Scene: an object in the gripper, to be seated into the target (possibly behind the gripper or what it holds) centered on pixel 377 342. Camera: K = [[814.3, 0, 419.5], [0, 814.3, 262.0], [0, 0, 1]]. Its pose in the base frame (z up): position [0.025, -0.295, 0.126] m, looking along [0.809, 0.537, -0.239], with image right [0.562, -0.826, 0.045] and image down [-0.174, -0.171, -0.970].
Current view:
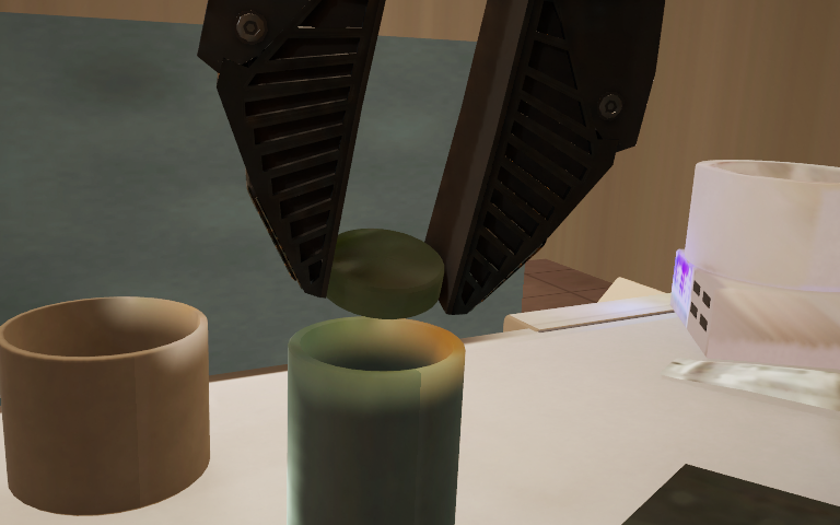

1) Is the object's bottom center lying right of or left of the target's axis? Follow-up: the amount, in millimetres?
0.0 mm

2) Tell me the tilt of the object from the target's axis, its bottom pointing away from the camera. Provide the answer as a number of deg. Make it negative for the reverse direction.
16

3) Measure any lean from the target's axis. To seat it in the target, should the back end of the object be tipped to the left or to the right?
left

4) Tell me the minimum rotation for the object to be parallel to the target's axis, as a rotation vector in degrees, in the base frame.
[-14, 10, 0]

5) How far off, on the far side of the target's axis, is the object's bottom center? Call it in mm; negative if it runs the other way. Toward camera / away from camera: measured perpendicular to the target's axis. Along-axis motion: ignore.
0.2

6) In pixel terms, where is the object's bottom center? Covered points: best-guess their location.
[379, 285]

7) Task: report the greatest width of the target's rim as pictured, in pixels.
153 px

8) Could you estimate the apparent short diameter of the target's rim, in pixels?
52 px

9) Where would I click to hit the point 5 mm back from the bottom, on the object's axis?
[382, 265]

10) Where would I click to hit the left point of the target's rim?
[299, 340]

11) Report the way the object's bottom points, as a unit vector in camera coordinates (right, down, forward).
[-0.15, 0.86, 0.49]

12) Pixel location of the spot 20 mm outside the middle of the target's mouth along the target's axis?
[380, 252]

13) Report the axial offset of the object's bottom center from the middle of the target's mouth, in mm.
12.8 mm

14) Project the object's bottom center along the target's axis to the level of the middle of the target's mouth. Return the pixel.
[377, 342]

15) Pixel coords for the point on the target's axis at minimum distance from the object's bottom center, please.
[379, 285]
